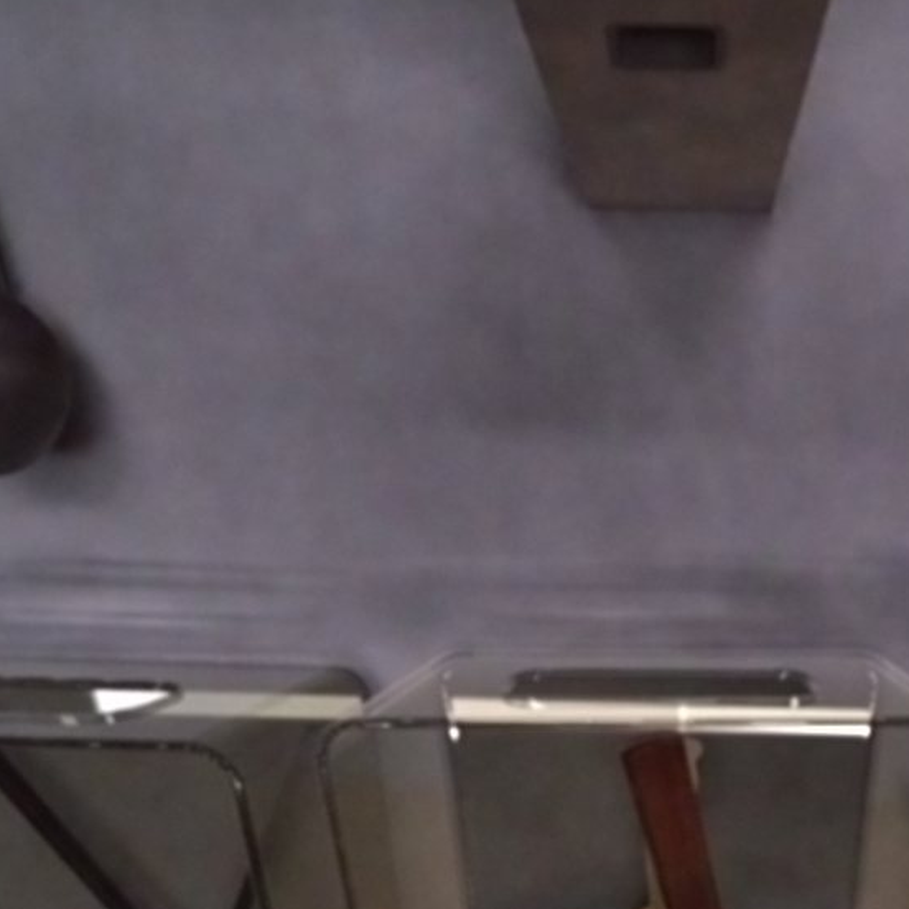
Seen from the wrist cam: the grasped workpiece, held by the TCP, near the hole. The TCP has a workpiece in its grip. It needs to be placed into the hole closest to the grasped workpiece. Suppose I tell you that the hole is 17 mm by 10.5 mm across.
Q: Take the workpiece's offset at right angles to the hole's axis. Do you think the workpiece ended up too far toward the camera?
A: No
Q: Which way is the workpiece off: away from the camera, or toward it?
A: away
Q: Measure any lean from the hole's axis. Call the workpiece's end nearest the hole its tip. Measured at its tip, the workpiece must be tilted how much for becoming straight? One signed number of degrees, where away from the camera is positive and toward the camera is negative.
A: -7°
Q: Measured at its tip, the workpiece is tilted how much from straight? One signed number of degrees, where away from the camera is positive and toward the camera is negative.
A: +7°
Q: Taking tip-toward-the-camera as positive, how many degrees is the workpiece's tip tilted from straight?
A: -7 degrees
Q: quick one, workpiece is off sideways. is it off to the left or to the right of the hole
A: to the left
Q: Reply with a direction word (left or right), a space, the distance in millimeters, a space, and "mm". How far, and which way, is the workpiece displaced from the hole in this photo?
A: left 4.5 mm
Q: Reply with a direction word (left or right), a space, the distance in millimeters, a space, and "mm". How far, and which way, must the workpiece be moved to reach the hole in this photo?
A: right 4.5 mm
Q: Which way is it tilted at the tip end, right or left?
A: left
